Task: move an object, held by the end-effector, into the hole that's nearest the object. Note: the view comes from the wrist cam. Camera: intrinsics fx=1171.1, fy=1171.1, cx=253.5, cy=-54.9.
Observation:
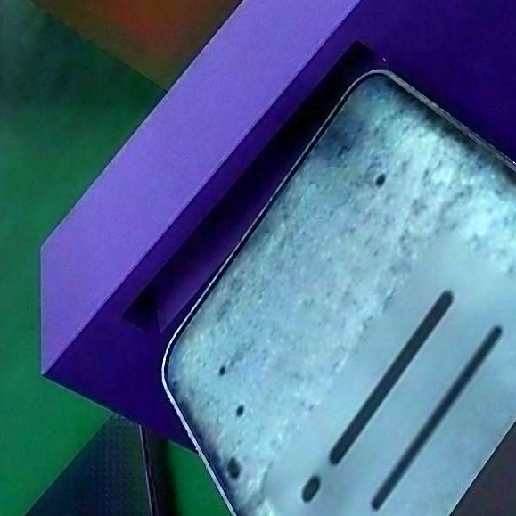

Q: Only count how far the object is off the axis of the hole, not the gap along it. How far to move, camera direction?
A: 1 mm toward the camera.
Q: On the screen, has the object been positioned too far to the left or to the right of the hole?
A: It has been positioned too far to the right.
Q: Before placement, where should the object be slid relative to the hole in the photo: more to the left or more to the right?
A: It should be slid more to the left.
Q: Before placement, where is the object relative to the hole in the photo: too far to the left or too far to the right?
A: It's too far to the right.
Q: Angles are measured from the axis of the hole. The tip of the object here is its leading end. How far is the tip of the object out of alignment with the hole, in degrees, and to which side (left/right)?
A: 14 degrees, left
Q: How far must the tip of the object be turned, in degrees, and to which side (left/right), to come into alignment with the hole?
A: 14 degrees, right
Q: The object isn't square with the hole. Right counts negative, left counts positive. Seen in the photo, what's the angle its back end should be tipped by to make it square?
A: 14°
